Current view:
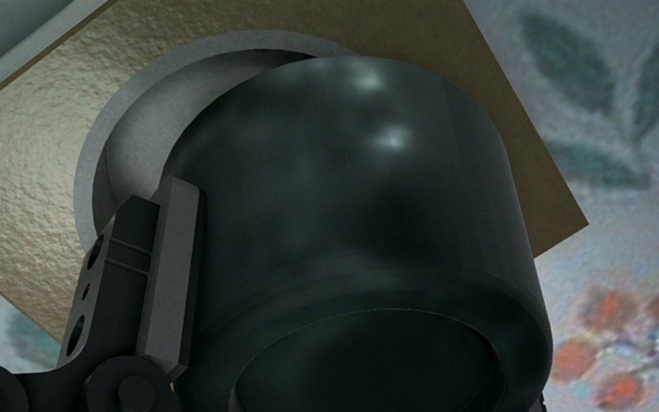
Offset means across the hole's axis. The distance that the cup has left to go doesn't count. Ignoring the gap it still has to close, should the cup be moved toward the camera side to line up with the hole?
No
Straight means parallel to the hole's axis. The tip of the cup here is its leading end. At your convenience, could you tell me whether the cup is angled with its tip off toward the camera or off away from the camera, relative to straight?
Toward
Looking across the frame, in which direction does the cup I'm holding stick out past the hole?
To the right.
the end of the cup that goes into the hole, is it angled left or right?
right
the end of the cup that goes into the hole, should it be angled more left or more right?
left
